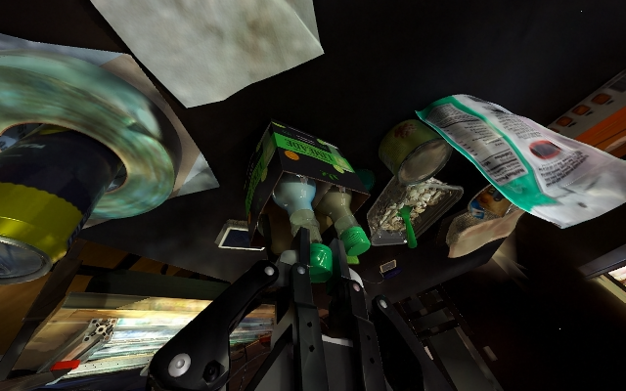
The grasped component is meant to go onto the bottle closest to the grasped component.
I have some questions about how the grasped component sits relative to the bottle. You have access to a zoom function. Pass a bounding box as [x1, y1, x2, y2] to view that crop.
[270, 200, 370, 300]
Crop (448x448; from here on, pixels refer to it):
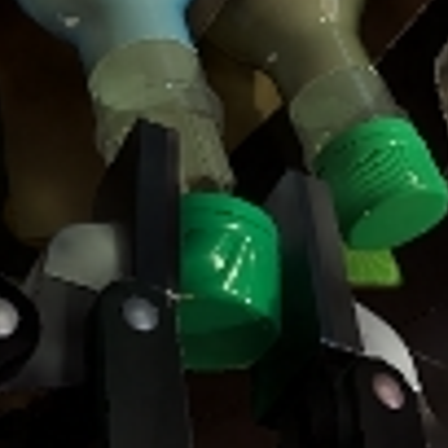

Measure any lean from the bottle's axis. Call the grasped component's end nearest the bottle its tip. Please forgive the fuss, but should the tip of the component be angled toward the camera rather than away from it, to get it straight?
Yes

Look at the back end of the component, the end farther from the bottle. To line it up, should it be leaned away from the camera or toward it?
Away

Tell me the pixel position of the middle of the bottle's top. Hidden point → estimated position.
(183, 203)

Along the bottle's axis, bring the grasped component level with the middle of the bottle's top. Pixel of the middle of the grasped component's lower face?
(191, 189)

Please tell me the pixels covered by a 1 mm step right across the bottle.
5.4

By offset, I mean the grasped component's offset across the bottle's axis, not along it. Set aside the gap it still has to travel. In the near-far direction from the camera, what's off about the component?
It's too near the camera.

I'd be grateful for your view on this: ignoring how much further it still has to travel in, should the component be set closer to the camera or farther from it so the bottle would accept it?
farther

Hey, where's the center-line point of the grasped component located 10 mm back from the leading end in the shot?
(203, 287)

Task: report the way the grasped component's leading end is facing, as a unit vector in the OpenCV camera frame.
[0.06, -0.64, 0.76]

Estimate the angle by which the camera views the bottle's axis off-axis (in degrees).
61

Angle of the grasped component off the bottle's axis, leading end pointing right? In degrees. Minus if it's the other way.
18

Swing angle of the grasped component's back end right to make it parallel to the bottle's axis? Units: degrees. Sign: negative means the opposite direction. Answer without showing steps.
18

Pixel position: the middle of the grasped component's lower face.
(205, 235)
